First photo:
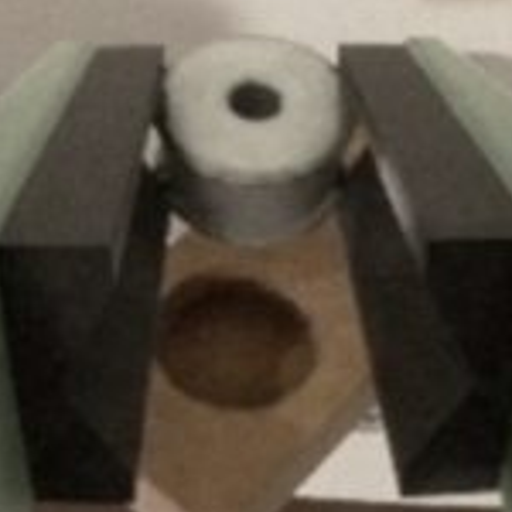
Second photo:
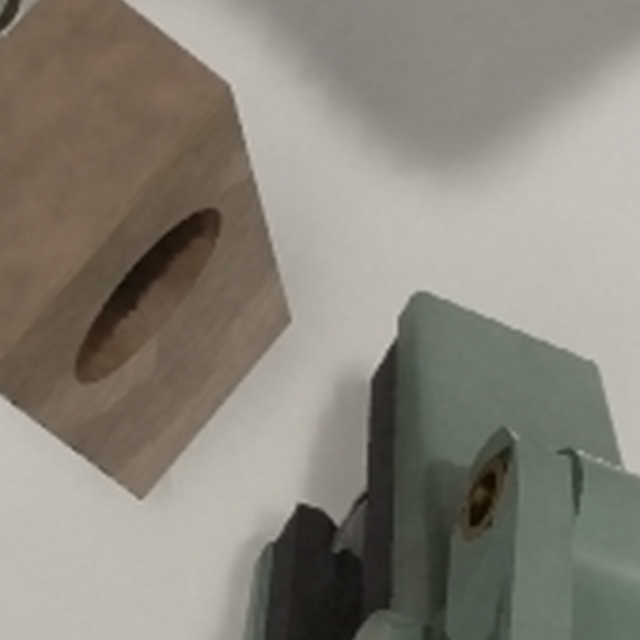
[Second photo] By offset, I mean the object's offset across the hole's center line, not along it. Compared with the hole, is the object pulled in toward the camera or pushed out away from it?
Pushed out

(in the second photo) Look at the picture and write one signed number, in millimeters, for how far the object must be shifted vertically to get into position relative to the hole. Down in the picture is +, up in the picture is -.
+1 mm

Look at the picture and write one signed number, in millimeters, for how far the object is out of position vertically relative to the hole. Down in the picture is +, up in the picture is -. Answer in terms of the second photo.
-1 mm

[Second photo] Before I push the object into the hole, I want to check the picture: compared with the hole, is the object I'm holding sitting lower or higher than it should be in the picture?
higher
